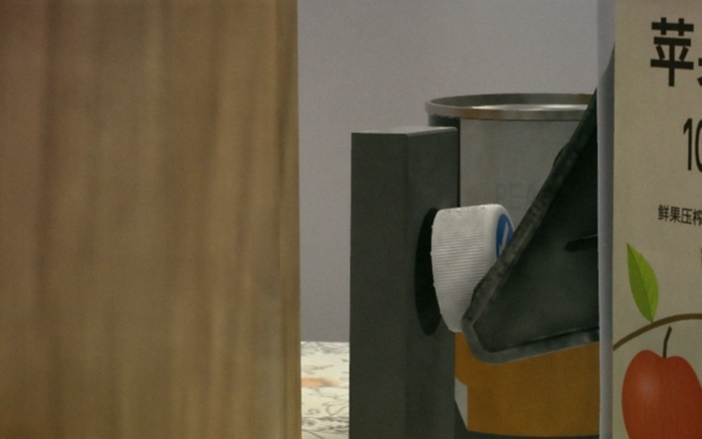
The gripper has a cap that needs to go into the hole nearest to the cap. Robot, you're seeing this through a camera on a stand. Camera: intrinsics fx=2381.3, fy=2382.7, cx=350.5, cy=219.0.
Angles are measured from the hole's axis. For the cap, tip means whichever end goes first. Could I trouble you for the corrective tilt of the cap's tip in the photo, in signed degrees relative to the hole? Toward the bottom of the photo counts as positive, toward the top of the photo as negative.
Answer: -8°
